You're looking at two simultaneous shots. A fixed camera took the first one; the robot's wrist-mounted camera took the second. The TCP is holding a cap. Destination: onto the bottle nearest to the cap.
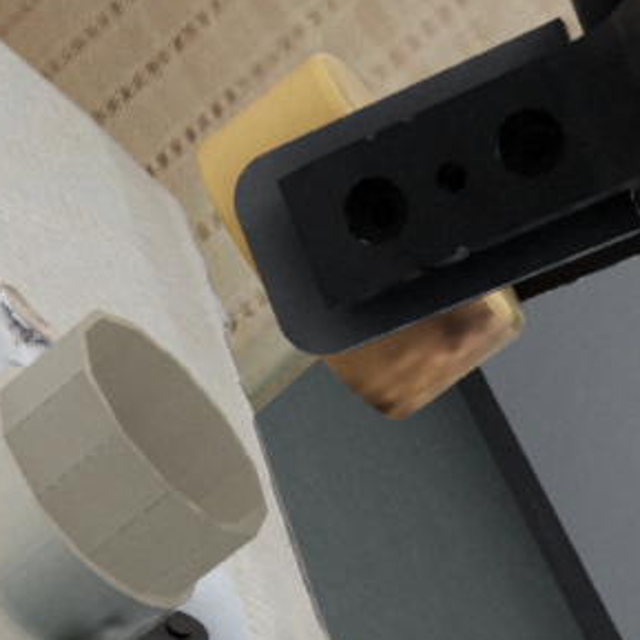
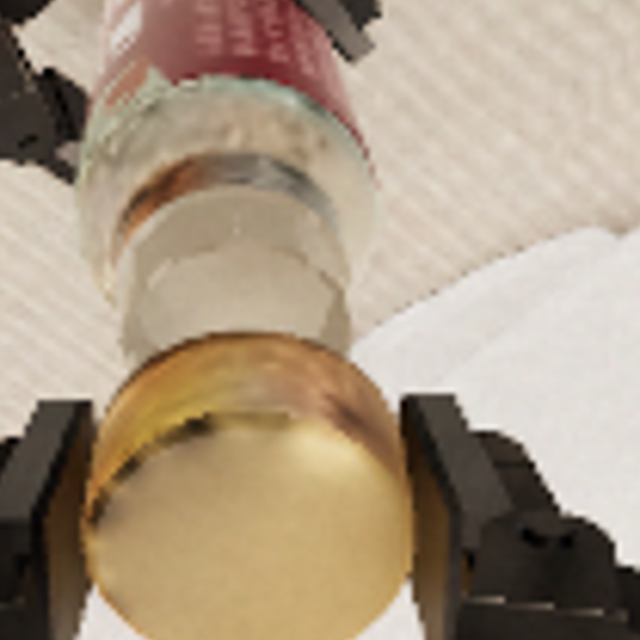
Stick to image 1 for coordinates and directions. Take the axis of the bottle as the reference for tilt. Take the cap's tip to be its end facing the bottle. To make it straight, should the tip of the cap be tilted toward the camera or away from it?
The tip should be tilted 3° away from the camera.

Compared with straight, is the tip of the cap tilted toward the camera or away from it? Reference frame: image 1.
The tip is tilted 3° toward the camera.

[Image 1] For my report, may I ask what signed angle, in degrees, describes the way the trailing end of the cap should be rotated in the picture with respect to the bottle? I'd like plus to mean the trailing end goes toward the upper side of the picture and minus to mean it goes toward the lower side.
+2°

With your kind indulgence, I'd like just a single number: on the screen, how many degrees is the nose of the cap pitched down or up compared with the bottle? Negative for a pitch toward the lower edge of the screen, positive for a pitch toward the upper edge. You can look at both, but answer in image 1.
+2°

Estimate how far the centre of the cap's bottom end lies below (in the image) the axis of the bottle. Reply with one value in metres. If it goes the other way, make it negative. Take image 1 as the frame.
-0.003
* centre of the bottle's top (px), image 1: (176, 421)
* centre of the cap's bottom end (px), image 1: (302, 282)
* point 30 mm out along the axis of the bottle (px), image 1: (361, 269)
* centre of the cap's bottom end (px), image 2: (248, 458)
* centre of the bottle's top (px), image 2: (237, 340)
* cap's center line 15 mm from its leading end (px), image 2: (248, 534)
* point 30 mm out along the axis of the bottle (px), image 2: (250, 471)
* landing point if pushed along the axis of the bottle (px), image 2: (238, 358)
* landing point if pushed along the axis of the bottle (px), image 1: (160, 400)
